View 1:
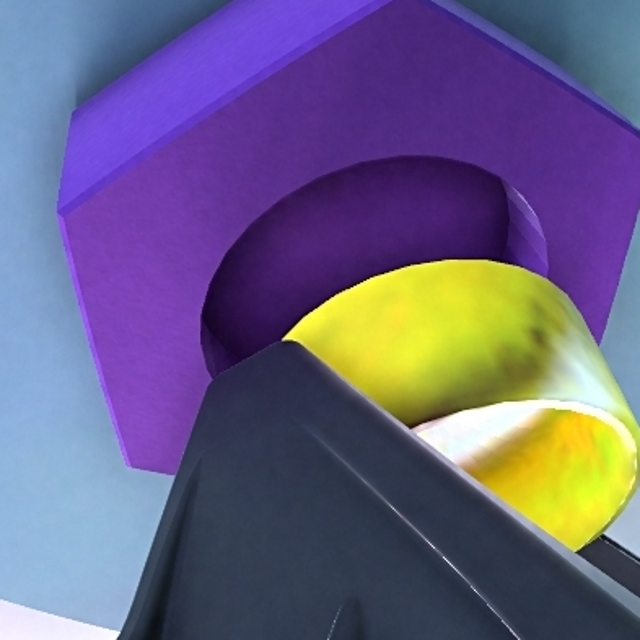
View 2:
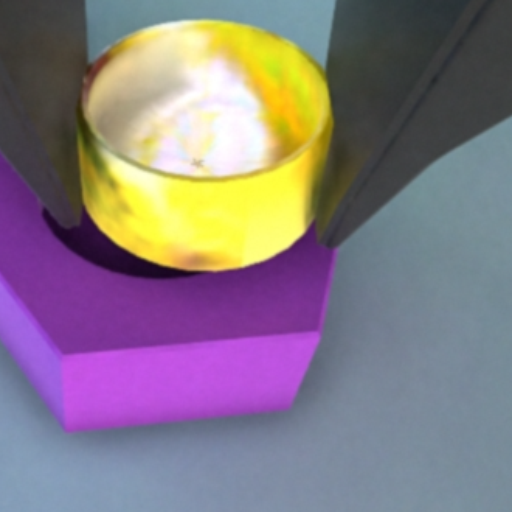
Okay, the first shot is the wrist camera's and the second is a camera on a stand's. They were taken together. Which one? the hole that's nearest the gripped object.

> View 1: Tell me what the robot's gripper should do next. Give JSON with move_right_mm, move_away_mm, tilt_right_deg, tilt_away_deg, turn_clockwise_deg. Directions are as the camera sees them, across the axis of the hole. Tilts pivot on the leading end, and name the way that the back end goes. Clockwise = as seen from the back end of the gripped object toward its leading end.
{"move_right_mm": -0.5, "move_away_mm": -7.7, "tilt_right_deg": 5, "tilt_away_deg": 2, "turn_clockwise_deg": 0}
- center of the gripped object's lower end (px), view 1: [424, 394]
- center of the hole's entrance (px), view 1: [383, 318]
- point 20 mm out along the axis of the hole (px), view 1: [449, 457]
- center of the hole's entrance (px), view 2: [151, 184]
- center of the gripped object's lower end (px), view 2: [196, 175]
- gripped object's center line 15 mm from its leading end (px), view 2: [200, 106]
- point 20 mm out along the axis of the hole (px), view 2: [158, 92]
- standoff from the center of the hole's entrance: 5.8 mm
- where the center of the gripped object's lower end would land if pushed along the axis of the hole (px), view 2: [192, 200]
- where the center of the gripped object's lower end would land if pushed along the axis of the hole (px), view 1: [407, 359]
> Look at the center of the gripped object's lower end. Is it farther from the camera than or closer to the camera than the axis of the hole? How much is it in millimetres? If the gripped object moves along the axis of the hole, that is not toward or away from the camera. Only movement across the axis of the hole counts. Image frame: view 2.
closer, 2.4 mm
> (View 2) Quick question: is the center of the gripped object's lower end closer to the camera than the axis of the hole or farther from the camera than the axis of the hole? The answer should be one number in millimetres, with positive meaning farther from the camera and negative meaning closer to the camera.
-2.4
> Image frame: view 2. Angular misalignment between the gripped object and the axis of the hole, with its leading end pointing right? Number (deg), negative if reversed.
3.7
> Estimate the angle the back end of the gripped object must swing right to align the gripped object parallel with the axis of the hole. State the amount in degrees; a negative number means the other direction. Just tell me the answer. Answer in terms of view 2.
3.7
